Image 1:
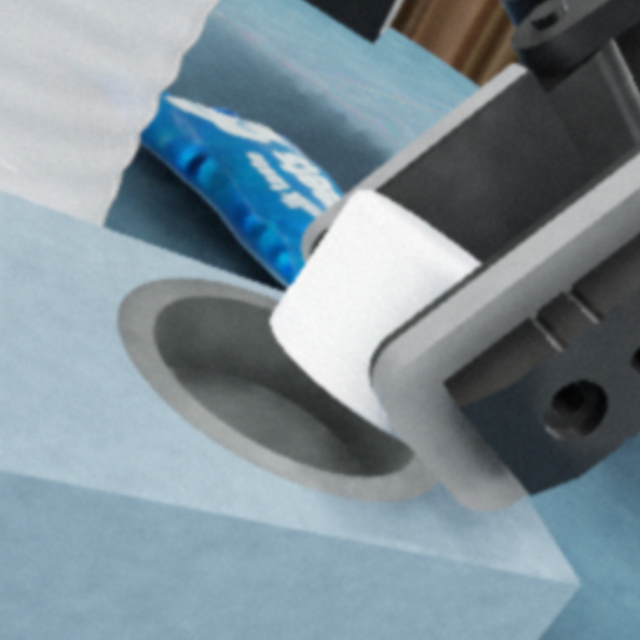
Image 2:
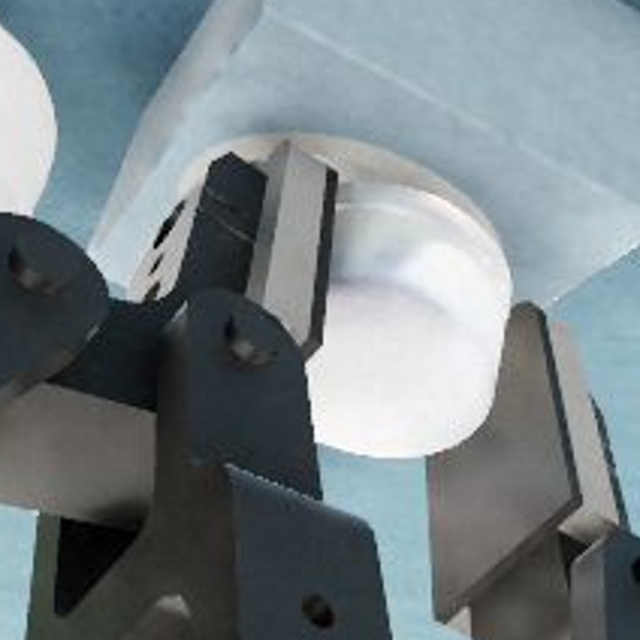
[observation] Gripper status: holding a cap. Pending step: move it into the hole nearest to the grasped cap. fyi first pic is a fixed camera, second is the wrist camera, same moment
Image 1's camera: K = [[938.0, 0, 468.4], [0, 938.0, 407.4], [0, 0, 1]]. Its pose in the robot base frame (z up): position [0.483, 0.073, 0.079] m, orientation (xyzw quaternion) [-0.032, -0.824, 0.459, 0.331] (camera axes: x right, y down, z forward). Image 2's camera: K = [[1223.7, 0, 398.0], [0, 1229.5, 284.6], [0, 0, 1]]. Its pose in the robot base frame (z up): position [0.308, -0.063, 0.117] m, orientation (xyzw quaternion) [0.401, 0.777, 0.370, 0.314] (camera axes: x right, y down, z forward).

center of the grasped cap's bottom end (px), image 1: (371, 389)
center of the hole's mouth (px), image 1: (293, 380)
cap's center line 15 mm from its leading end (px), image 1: (447, 290)
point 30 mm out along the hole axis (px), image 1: (415, 165)
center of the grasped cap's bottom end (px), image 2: (392, 267)
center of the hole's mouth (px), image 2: (339, 242)
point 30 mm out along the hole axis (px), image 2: (284, 451)
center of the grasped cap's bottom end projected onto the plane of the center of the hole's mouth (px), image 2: (399, 237)
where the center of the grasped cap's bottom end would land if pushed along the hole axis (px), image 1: (353, 419)
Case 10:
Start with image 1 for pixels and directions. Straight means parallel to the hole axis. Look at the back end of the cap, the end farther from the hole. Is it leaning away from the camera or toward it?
Away
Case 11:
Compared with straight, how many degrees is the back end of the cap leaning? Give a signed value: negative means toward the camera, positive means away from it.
+9°
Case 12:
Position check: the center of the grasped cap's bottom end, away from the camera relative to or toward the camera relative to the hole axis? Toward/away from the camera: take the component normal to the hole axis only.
toward
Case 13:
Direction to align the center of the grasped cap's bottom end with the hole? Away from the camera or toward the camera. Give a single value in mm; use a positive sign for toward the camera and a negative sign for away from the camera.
-1.1
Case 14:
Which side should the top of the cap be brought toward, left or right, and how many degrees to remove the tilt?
Left, 6°
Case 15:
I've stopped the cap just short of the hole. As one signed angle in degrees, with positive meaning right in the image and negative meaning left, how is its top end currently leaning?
6°
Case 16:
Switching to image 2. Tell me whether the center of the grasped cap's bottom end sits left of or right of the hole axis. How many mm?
right, 7.3 mm
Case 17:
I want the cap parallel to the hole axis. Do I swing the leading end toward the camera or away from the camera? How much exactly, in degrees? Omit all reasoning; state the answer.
toward, 11°
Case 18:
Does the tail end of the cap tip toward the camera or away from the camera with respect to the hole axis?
toward
